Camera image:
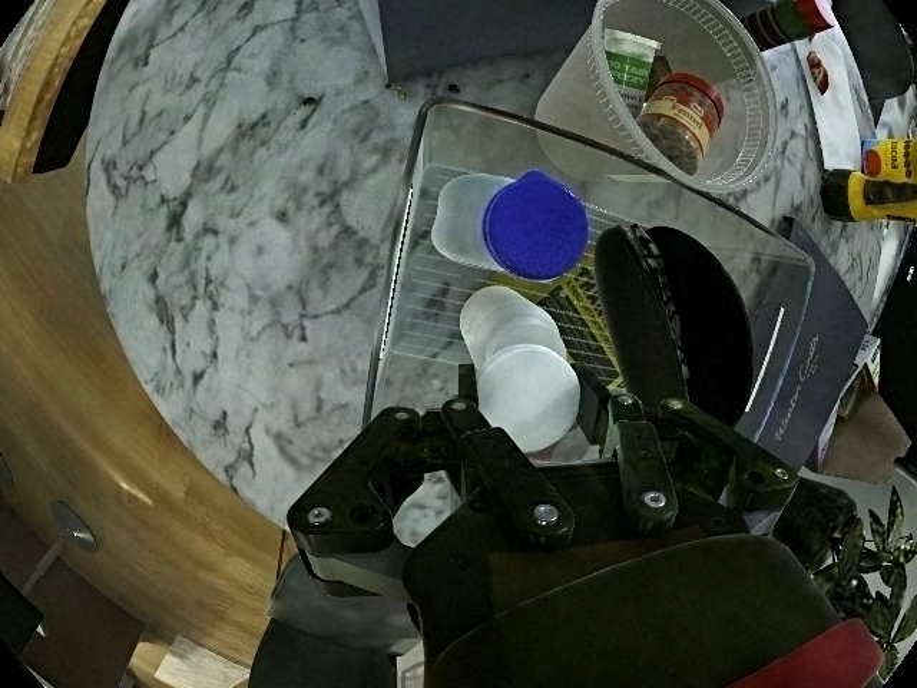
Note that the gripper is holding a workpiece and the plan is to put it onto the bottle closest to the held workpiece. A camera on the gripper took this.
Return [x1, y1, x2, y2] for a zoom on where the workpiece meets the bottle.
[380, 240, 610, 470]
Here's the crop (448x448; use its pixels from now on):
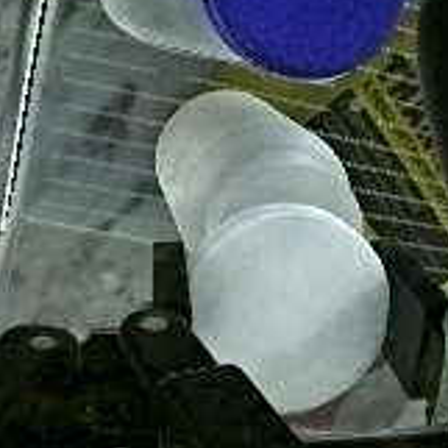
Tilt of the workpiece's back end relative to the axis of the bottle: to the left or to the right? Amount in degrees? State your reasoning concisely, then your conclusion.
Leading end at (279, 301)
10 mm back along its center line: (288, 317)
If it were straight, that would be at (292, 321)
The difference has a component of 4.2 px to the left
At about 4.43 px/mm, that's 4.2 / 4.43 = 0.9 mm
Its back end leans asin(0.9 / 10) = 5° that way, so its leading end points to the right
Answer: left, 5°
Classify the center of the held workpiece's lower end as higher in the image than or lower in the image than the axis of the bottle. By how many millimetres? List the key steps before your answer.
Leading end at (279, 301), bottle at (291, 238)
Gap along the axis ≈ 28.5 mm
Pushed straight on, it lands at (250, 256)
Its miss has a component of 15.6 px toward the bottom of the picture
Scale that way ≈ 3.54 px/mm
Offset = 15.6 / 3.54 = 4.4 mm
Answer: lower, 4.4 mm
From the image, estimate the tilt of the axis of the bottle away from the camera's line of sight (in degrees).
27°
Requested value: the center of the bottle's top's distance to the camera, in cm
19.4 cm
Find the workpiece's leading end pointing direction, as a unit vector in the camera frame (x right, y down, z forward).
[-0.02, -0.20, 0.98]
